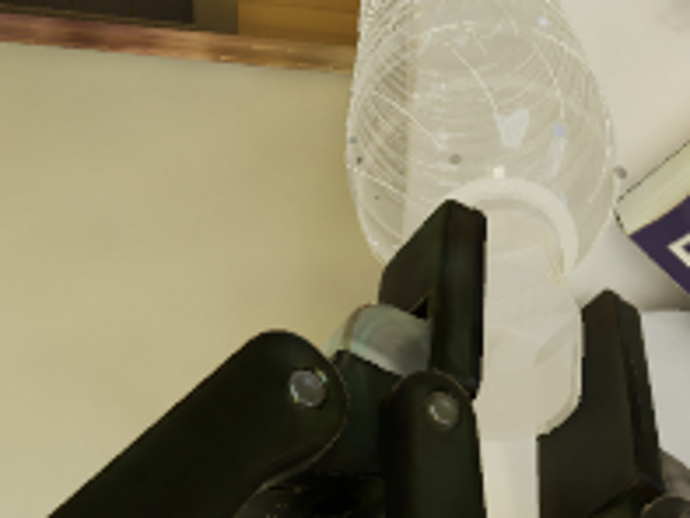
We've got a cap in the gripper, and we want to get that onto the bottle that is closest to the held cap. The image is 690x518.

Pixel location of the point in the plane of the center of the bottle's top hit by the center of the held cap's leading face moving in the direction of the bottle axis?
(488, 266)

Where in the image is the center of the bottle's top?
(504, 289)

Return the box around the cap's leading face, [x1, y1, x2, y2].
[410, 261, 582, 378]

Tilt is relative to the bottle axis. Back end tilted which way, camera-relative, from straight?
Away from the camera.

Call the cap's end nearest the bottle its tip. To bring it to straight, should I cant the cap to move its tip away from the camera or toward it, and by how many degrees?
Tip away from the camera, 11°

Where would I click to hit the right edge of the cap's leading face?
(582, 320)

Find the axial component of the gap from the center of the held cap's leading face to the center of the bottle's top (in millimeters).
16.0 mm

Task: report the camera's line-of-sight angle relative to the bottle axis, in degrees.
37°

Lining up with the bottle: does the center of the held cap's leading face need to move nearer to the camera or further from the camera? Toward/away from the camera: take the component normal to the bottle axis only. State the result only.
Further

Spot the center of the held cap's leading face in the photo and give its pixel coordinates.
(496, 322)
